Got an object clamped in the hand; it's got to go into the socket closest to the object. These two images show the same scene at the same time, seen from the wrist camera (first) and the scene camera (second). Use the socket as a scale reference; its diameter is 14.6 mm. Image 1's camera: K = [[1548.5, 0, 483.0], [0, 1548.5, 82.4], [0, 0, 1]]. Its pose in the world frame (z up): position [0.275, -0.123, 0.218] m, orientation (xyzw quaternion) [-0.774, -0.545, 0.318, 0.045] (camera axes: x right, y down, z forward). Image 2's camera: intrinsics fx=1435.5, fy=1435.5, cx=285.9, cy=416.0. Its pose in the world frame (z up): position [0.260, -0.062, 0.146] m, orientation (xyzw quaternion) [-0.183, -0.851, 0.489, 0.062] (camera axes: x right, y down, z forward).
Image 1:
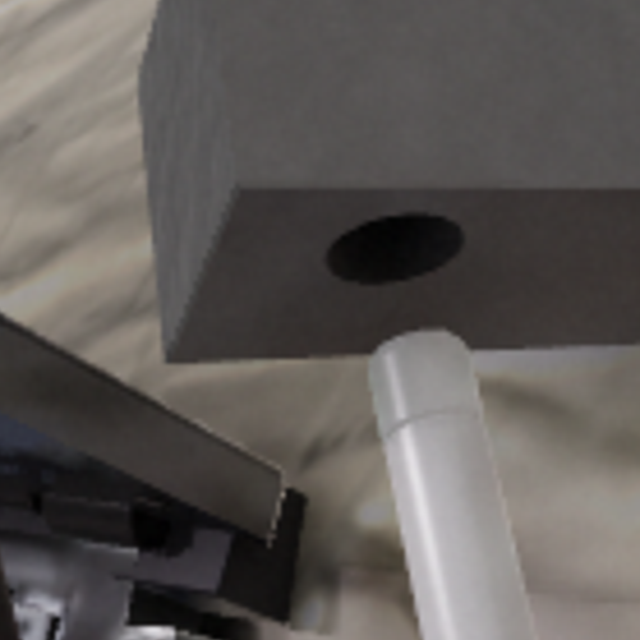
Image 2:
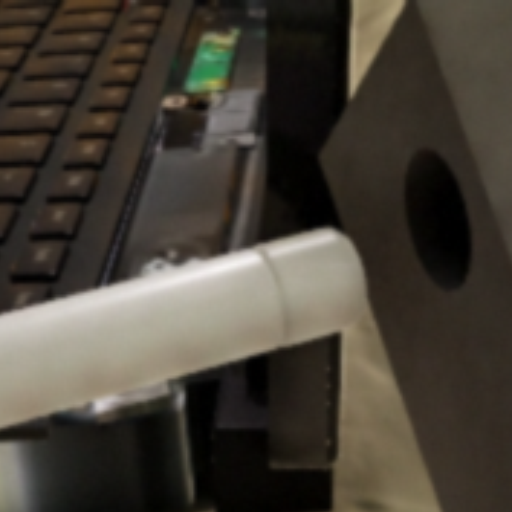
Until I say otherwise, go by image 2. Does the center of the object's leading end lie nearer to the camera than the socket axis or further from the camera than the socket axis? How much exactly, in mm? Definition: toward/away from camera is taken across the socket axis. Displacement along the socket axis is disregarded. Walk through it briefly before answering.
Image 2: leading end at [351, 273], socket at [436, 220]
Image 1: leading end at [414, 346], socket at [395, 250]
Let g be the gap along the axis, d the offset away from image 2's camera, and s the offset downward in image 2
s ≈ 3.2 mm
In image 2 it looks 9.6 mm out along the axis: 0.91 g + 0.41 d = 9.6
In image 1 it looks 0.1 mm across the axis (right is positive): -0.63 d + 0.78 s = 0.1
Solving: g = 8.8 mm, d = 3.8 mm
=> further, 3.8 mm
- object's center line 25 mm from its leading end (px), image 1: [467, 585]
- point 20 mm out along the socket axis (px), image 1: [430, 430]
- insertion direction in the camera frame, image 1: [-0.20, -0.82, 0.54]
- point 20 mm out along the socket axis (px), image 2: [252, 264]
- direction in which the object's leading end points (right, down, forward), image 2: [0.92, -0.28, 0.28]
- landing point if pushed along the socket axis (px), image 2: [428, 255]
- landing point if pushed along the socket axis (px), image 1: [400, 271]
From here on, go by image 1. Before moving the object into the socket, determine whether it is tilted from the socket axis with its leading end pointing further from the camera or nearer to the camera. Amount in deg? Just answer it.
nearer, 1 deg
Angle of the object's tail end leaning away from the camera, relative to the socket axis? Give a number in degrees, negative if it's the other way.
1
